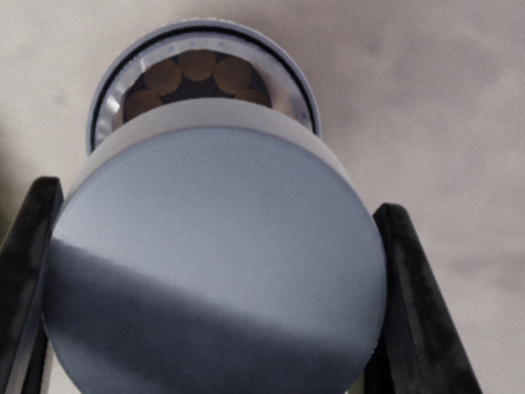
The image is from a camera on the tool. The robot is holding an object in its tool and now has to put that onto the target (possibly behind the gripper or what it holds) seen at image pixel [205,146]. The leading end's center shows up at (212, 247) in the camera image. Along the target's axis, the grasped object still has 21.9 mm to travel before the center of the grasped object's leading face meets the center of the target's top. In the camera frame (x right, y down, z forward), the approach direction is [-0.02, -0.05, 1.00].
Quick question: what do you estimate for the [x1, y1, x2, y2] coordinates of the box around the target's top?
[95, 37, 315, 255]
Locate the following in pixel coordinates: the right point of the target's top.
(315, 146)
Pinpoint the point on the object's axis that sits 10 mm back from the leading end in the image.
(213, 273)
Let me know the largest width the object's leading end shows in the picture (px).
306 px
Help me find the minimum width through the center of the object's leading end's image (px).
286 px
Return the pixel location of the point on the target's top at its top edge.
(205, 36)
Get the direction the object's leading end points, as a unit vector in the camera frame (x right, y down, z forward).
[-0.01, -0.22, 0.98]
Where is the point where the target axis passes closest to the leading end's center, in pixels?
(208, 158)
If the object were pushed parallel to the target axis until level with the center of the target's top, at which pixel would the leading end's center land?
(208, 223)
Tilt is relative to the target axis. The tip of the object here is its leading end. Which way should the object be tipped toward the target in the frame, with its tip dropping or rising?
dropping
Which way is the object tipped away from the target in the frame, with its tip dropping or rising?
rising
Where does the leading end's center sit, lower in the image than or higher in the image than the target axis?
lower
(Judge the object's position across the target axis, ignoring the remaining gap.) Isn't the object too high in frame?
No
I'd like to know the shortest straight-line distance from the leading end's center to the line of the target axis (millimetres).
14.3 mm
